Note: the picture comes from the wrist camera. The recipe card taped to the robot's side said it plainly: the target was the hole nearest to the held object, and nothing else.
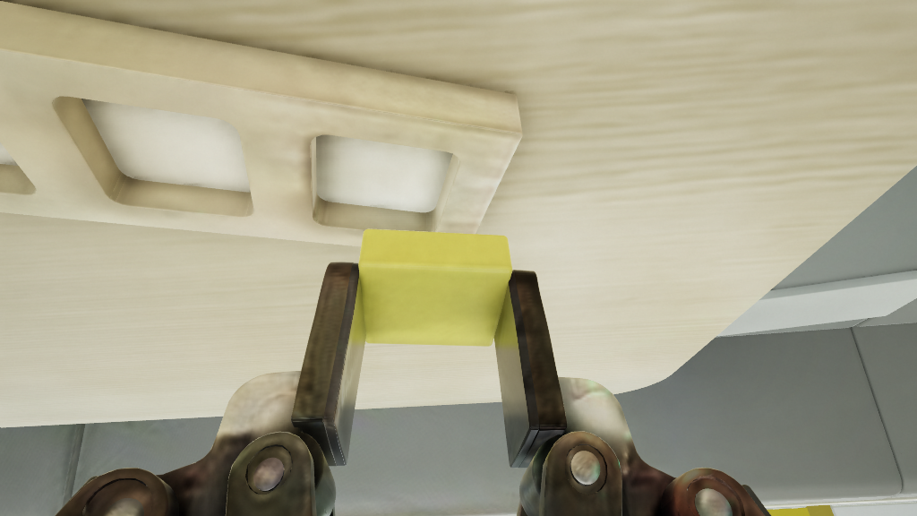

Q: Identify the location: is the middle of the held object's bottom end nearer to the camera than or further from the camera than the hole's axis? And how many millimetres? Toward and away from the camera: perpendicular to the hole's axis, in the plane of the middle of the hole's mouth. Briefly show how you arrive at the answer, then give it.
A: Leading end at (433, 274), hole at (381, 193)
Gap along the axis ≈ 23.7 mm
Pushed straight in, it lands at (431, 197)
Its miss has a component of 2.7 px further from the camera
Scale that way ≈ 2.41 px/mm
Offset = 2.7 / 2.41 = 1.1 mm
Final answer: Further, 1.1 mm
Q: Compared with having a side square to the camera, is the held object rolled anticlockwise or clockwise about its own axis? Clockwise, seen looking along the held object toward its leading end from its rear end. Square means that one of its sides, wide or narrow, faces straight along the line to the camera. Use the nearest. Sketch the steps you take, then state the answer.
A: Across its leading end, its midline runs from (366, 271) to (497, 276)
Square to the camera, that would run from (366, 274) to (498, 274)
So it's rolled about 3° clockwise
Final answer: Clockwise
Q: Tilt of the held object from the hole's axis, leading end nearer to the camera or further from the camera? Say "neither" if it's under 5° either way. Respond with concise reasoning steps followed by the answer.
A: If it were straight, the held object would be seen about 60° from end-on
It's seen about 49° from end-on
Its rear end leans 60 - 49 = 11° nearer to the camera, so its leading end points further from the camera
Final answer: Further
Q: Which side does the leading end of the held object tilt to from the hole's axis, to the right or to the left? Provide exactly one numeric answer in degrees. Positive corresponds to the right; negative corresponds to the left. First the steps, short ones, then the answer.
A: Leading end at (433, 274)
10 mm back along its center line: (432, 307)
If it were straight, that would be at (433, 312)
The difference has a component of 1.3 px to the left
At about 4.37 px/mm, that's 1.3 / 4.37 = 0.3 mm
Its rear end leans asin(0.3 / 10) = 2° that way, so its leading end points to the right
Final answer: +2
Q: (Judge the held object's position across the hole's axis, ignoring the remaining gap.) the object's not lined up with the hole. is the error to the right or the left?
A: to the right
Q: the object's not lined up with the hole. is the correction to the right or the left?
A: to the left
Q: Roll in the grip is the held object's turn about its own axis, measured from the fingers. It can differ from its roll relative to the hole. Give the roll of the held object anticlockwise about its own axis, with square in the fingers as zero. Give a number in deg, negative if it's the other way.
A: -1
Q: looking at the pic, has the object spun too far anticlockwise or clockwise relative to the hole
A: anticlockwise
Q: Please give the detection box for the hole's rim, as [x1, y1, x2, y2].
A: [309, 131, 463, 238]
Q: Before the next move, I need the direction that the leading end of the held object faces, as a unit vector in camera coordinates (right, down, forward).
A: [-0.03, -0.73, 0.69]
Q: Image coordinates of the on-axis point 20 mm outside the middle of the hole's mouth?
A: (377, 257)
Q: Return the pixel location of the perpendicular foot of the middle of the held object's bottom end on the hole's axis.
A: (376, 271)
